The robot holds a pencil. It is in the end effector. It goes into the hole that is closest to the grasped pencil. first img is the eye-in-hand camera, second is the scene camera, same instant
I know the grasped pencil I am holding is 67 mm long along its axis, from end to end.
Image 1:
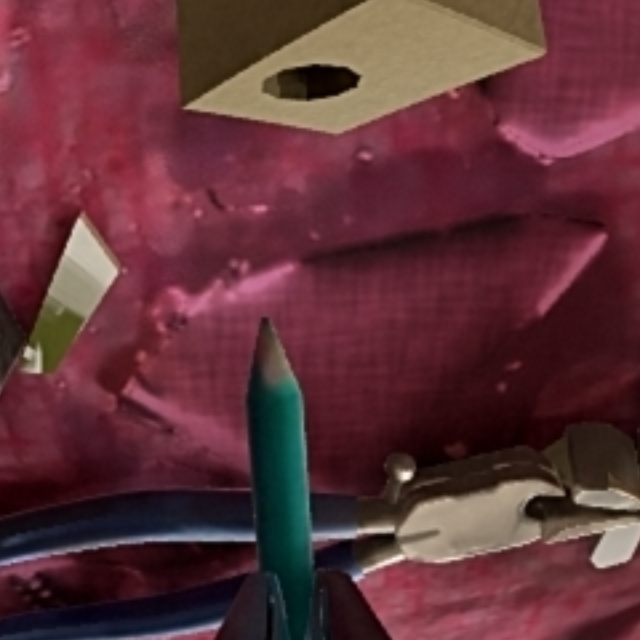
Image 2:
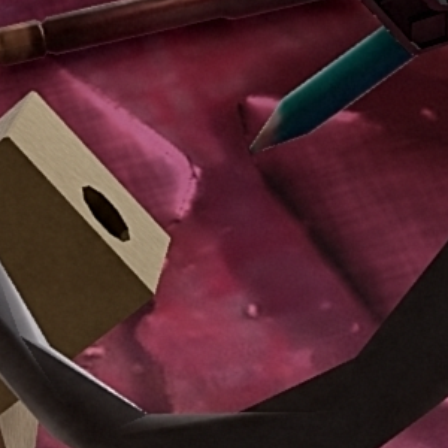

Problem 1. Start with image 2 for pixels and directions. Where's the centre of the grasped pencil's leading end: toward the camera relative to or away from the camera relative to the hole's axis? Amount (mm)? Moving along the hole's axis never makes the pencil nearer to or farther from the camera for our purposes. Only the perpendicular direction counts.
3.5 mm toward

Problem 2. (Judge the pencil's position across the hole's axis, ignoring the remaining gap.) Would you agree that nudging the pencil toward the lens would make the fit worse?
Yes

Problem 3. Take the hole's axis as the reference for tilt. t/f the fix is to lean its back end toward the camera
true

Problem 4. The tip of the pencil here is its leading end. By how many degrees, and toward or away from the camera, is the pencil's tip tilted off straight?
2 degrees, toward the camera.

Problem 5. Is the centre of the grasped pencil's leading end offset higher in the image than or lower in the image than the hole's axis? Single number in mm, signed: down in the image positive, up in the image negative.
7.0

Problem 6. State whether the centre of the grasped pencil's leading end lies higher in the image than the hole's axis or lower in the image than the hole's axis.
lower
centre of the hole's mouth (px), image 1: [311, 83]
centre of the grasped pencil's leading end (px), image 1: [265, 317]
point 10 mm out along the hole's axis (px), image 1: [317, 160]
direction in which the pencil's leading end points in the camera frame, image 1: [-0.07, -1.00, -0.07]
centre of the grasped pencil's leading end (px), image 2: [251, 150]
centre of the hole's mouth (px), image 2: [106, 213]
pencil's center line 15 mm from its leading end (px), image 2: [324, 97]
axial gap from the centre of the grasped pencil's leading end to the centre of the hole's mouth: 28.2 mm
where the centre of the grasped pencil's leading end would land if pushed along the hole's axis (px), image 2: [126, 249]
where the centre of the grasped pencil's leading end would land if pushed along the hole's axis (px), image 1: [250, 93]

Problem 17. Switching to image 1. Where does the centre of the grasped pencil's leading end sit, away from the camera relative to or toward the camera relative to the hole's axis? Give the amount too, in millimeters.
1.8 mm away

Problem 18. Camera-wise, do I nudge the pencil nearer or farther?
nearer
